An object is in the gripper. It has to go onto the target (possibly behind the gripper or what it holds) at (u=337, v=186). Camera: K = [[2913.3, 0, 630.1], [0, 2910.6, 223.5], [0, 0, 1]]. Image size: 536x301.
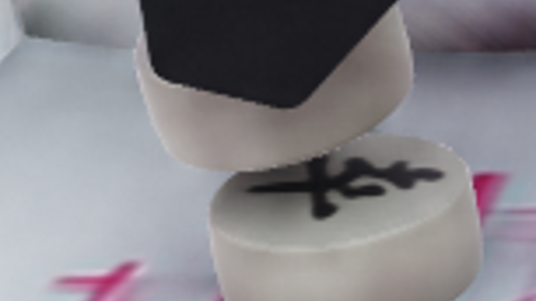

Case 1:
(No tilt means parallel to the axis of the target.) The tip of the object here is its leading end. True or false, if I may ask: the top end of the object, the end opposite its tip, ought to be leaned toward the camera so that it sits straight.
False
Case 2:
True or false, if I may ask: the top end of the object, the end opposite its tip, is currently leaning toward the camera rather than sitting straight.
True
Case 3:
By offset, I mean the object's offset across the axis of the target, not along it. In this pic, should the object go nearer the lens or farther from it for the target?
Nearer
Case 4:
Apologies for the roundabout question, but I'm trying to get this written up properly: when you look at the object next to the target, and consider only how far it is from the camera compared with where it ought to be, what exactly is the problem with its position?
It's too far from the camera
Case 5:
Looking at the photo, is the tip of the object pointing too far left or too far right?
It's pointing too far right.
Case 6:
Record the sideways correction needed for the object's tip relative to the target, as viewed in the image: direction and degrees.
Left, 6.3°
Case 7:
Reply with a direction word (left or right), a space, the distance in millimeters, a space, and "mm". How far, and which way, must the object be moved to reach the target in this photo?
right 3.4 mm
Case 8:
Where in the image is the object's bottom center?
(289, 108)
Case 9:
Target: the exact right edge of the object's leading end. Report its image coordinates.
(415, 73)
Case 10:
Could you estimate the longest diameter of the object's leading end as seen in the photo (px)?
263
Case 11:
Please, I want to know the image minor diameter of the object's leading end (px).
111
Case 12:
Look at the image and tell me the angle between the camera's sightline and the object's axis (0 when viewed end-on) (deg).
65.0
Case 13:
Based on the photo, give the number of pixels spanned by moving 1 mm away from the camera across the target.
4.1
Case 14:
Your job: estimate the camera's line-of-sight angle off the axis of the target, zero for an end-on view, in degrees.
65.8
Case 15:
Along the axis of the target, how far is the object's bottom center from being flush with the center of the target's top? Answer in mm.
5.9 mm
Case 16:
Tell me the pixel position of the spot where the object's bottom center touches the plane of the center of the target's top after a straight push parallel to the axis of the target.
(298, 161)
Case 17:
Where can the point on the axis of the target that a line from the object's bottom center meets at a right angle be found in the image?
(328, 132)
